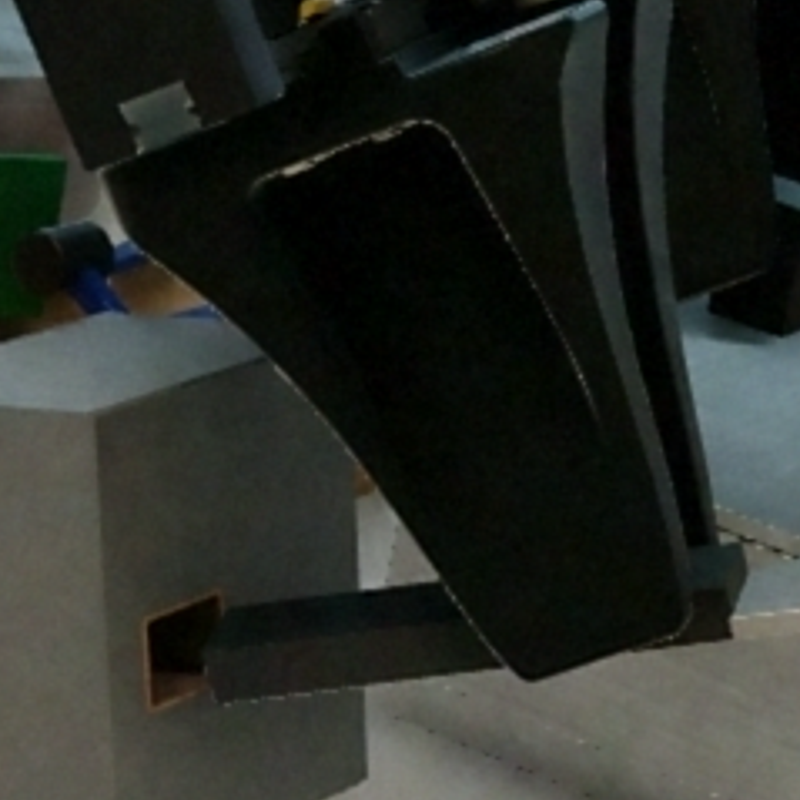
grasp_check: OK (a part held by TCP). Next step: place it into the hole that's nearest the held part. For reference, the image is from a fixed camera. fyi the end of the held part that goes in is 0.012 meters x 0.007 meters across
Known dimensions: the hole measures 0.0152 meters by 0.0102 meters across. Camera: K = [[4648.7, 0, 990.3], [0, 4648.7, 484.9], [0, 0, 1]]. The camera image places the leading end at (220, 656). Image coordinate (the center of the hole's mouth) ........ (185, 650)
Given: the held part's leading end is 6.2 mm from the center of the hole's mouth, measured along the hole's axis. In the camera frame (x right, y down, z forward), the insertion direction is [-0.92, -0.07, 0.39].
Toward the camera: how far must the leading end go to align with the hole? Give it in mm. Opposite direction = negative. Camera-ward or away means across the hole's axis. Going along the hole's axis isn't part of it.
-2.2
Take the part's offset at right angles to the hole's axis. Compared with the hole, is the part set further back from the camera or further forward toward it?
Further forward
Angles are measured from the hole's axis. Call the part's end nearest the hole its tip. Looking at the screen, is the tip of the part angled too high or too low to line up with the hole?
Too low
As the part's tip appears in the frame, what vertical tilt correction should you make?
Tip tilted up
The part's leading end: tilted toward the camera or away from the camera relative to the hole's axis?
Toward
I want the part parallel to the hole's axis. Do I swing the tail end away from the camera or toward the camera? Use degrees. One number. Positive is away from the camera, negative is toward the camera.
-12
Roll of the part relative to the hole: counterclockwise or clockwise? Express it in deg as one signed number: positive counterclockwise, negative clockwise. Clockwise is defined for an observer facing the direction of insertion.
13
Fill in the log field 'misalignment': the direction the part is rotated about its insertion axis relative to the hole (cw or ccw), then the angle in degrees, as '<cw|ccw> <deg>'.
ccw 13
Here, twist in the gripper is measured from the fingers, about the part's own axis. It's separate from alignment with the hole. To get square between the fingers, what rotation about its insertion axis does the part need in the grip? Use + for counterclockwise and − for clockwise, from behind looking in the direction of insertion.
-11°
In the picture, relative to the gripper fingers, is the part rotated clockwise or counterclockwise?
It's rotated counterclockwise.
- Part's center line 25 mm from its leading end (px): (427, 629)
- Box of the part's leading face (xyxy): [199, 606, 241, 706]
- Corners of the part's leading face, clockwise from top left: (226, 606), (241, 660), (214, 706), (199, 652)
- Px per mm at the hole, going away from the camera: 4.7
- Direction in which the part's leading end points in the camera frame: [-0.98, 0.13, 0.18]
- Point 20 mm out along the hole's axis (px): (333, 665)
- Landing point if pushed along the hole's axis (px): (175, 651)
